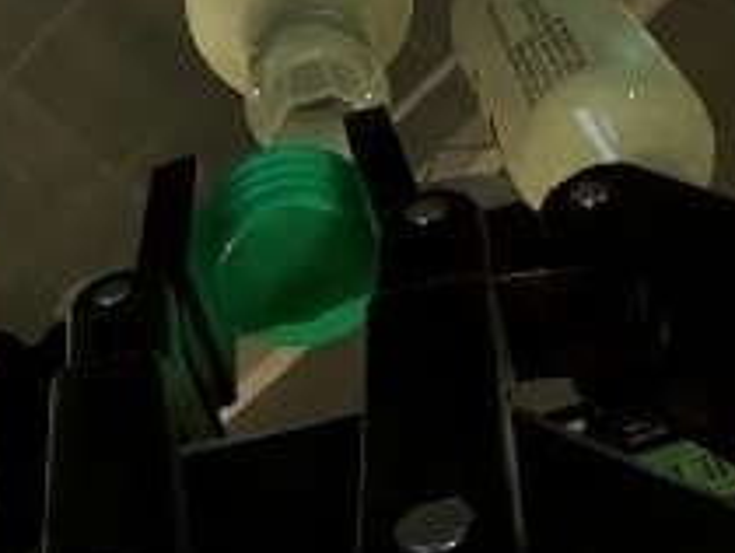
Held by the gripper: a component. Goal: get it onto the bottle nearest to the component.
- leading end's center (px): (292, 215)
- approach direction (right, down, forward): [0.03, -0.42, 0.91]
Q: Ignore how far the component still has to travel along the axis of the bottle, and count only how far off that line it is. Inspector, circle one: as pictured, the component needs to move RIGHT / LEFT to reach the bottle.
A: Right
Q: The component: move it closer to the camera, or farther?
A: Closer
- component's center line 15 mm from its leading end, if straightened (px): (298, 269)
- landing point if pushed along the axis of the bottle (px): (288, 170)
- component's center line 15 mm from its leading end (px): (298, 270)
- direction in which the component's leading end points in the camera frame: [0.03, -0.43, 0.90]
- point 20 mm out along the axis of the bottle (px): (335, 206)
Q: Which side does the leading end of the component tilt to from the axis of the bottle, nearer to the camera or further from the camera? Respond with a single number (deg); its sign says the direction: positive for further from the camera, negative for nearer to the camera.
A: -1
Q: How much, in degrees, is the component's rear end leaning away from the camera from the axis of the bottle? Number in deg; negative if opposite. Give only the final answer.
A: 1
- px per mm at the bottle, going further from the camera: 5.5
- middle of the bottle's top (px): (324, 144)
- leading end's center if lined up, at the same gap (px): (332, 188)
